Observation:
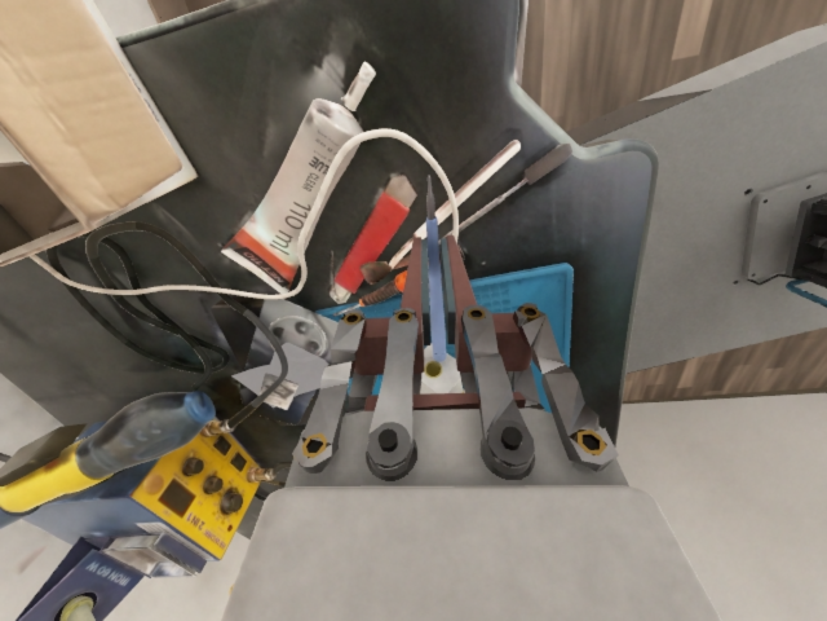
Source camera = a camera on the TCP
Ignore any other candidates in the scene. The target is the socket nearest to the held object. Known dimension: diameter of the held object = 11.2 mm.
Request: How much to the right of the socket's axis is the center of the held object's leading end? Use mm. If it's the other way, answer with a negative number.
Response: 6.4
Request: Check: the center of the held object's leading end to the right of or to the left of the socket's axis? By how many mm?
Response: right, 6.4 mm
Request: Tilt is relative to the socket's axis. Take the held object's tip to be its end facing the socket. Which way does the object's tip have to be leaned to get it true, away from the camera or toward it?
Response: Away
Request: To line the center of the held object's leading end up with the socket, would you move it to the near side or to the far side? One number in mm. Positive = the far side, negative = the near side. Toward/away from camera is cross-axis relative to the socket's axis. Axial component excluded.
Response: -8.1
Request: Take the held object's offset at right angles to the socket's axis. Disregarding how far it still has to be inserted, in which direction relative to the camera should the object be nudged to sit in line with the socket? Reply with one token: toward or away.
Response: toward
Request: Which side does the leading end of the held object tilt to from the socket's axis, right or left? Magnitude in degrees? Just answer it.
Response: left, 1°
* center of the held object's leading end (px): x=439, y=357
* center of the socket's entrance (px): x=433, y=369
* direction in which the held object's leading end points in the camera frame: [0.10, 0.67, 0.74]
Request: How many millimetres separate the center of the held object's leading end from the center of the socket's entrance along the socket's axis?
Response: Unclear at this size: about 0 to 11 mm. A closer look would help.
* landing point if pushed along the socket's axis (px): x=439, y=359
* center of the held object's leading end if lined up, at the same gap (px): x=432, y=367
